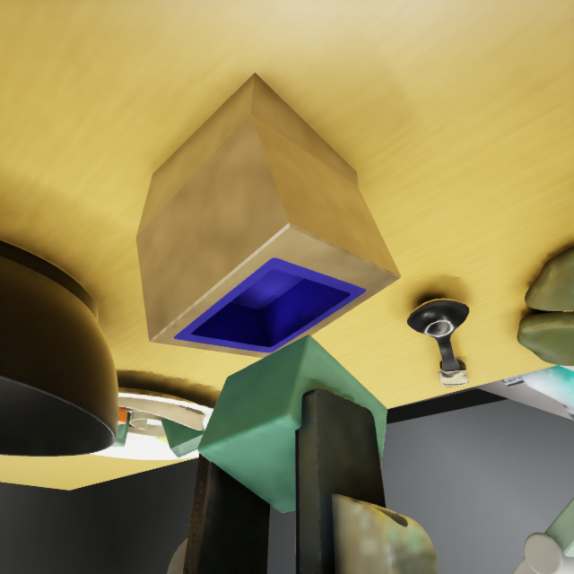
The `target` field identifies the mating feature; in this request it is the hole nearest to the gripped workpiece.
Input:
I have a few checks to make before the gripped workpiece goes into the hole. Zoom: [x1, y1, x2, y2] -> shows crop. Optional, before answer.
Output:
[70, 180, 420, 530]
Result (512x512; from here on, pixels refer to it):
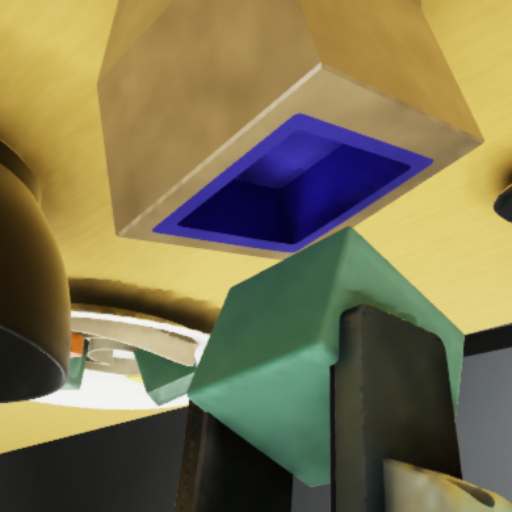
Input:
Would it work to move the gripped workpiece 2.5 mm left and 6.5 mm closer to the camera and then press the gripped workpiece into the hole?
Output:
No. Tilt the gripped workpiece's back end 25° right and 26° farther from the camera, pivoting on its leading end. Then make that move, and guide it straight in.
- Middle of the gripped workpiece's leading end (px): (343, 306)
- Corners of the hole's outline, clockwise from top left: (174, 225), (300, 125), (413, 166), (295, 245)
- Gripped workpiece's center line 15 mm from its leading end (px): (326, 370)
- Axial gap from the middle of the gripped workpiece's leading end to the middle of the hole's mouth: 23.6 mm
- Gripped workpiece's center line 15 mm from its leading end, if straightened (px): (365, 380)
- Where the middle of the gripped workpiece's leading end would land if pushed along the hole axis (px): (312, 204)
